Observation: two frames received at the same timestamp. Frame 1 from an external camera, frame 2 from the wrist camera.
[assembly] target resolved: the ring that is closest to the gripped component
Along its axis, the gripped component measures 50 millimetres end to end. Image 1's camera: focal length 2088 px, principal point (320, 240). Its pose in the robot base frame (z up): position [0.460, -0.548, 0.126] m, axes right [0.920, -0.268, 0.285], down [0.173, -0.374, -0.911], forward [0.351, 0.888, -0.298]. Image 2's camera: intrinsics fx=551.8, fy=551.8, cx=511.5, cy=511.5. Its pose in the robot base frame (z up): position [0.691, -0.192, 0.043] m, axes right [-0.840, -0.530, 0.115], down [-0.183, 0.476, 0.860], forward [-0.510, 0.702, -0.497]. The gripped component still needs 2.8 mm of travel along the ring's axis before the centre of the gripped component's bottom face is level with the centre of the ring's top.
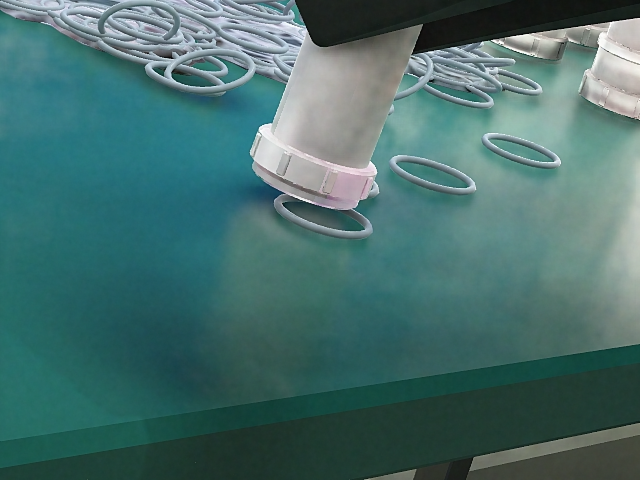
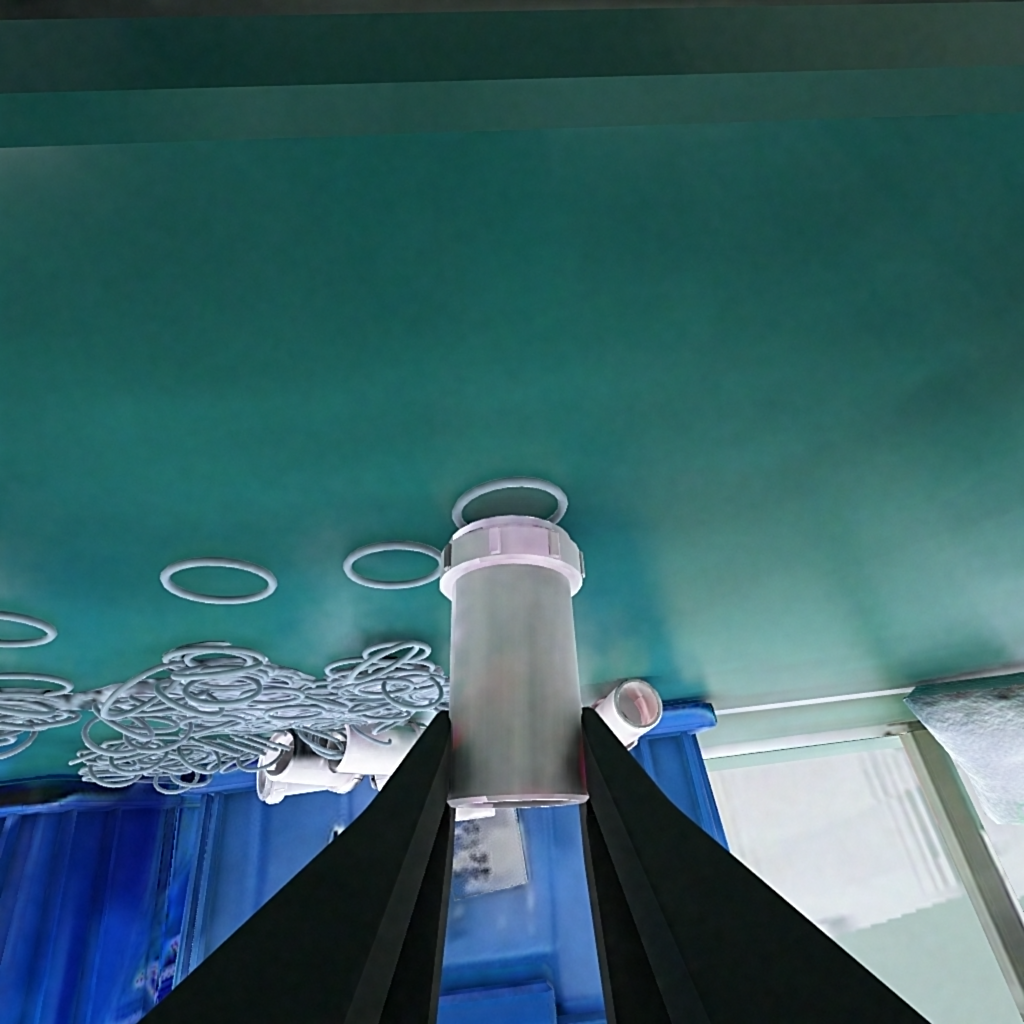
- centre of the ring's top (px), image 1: (324, 212)
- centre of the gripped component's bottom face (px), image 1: (303, 188)
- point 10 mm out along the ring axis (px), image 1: (336, 173)
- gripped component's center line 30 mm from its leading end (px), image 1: (348, 70)
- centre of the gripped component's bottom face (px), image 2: (509, 544)
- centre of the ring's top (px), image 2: (510, 514)
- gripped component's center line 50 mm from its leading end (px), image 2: (518, 801)
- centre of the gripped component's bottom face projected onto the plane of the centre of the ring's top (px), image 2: (508, 533)
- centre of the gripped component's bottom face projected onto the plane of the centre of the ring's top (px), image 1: (300, 198)
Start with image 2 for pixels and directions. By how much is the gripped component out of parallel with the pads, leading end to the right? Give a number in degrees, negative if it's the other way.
-1
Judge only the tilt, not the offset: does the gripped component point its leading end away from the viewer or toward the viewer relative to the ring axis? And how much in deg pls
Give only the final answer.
away, 1°
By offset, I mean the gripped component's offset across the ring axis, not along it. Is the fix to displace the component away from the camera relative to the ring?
No
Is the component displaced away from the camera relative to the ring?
Yes
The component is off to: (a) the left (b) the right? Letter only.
a
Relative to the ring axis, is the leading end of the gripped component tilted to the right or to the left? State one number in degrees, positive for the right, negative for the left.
5
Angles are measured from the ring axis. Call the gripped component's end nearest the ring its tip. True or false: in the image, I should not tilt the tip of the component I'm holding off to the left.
False
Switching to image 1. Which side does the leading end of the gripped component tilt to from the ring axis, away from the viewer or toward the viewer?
toward
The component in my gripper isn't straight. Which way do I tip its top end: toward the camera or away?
Toward the camera.
